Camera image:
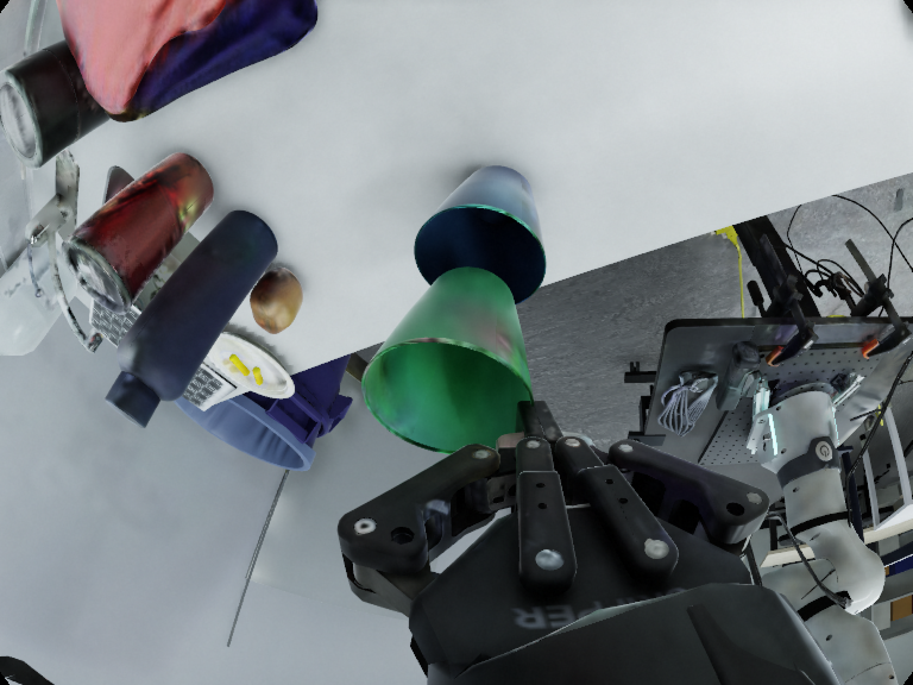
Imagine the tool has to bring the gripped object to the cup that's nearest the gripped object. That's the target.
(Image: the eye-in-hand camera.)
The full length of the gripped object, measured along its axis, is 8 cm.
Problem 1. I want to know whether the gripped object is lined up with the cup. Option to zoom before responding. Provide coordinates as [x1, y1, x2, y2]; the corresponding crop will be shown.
[240, 80, 610, 450]
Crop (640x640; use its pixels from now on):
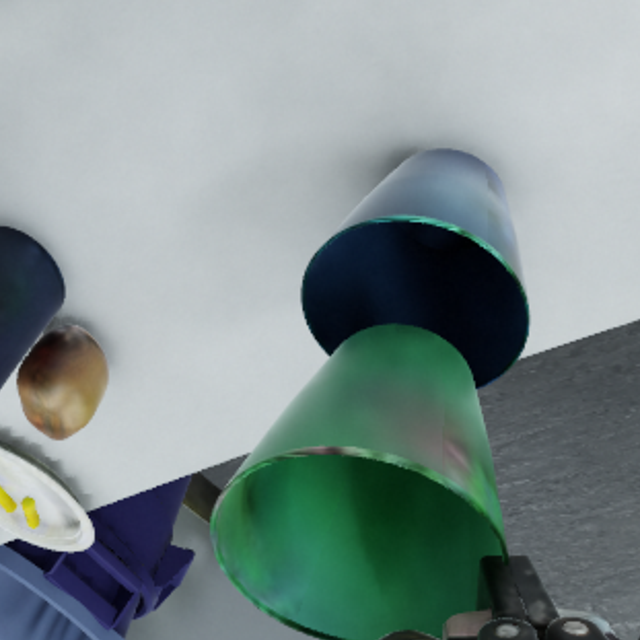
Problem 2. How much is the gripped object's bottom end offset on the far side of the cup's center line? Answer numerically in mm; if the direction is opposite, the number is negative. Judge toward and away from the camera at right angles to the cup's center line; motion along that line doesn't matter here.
20.2
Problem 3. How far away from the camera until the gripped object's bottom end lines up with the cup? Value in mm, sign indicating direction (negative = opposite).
-20.2
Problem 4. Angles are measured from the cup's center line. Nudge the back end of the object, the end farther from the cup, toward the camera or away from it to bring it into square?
Away from it
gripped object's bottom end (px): (399, 388)
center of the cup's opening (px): (412, 317)
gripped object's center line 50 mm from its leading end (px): (377, 488)
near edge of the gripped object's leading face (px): (416, 325)
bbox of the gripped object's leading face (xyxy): [325, 323, 474, 446]
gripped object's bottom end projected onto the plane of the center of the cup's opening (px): (407, 359)
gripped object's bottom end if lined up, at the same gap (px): (404, 346)
